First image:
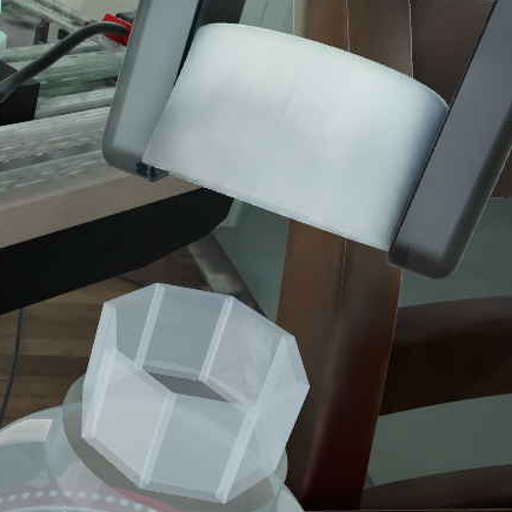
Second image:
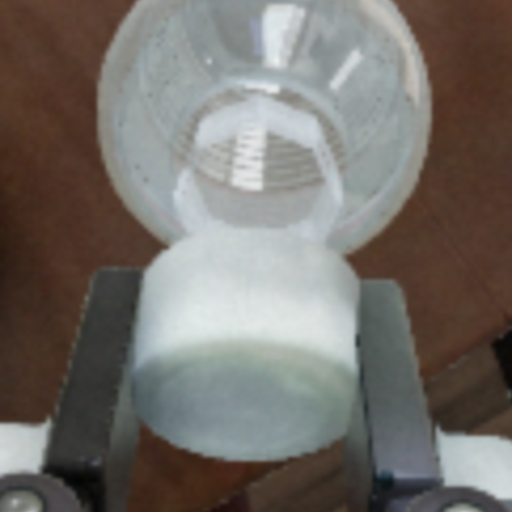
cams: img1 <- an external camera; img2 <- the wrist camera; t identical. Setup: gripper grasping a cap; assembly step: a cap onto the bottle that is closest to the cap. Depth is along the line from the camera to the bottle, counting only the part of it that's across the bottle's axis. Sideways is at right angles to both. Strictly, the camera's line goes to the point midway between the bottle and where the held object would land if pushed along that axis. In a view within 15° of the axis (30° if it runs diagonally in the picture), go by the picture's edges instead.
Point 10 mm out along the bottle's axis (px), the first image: (228, 270)
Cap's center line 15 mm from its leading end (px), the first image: (313, 81)

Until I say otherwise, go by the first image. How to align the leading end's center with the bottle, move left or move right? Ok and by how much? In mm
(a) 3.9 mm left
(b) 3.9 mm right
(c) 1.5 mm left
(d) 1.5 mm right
c

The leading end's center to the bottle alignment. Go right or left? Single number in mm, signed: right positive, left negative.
-1.5
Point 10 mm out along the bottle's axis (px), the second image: (255, 225)

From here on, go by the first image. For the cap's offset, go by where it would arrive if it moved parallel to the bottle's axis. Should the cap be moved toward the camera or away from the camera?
toward the camera
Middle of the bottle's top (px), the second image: (256, 199)
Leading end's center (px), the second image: (251, 302)
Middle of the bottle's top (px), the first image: (204, 343)
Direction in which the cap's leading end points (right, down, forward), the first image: [-0.34, 0.93, 0.12]

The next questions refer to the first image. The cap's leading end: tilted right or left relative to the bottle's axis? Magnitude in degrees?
Left, 3.1°

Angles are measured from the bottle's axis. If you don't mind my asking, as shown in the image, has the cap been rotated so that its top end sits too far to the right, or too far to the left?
Its top end sits 3.1° too far to the right.
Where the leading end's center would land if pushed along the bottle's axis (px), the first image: (229, 307)
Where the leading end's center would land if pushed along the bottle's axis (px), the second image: (254, 260)
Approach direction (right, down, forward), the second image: [0.00, -0.31, 0.95]
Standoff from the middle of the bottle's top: 14.2 mm

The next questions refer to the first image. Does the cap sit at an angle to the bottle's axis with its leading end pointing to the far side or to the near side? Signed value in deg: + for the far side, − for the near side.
-25.3

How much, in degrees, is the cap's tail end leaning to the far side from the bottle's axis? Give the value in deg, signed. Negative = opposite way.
25.3
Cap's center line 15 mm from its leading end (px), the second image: (248, 396)
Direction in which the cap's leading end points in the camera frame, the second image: [0.01, -0.68, 0.73]
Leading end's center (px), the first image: (263, 206)
